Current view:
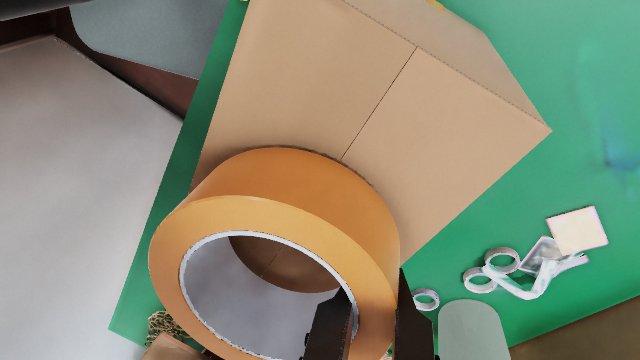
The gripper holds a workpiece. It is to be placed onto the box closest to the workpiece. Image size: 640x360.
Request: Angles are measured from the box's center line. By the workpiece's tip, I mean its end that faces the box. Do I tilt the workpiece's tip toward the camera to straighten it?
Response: Yes.

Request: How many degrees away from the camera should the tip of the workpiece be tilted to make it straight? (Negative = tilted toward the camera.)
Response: -5°

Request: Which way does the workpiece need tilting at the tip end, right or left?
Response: Left

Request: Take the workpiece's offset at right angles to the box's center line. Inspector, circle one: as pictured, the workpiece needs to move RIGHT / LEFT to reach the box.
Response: Left

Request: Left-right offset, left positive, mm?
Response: -2 mm

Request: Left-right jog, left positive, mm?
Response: 2 mm
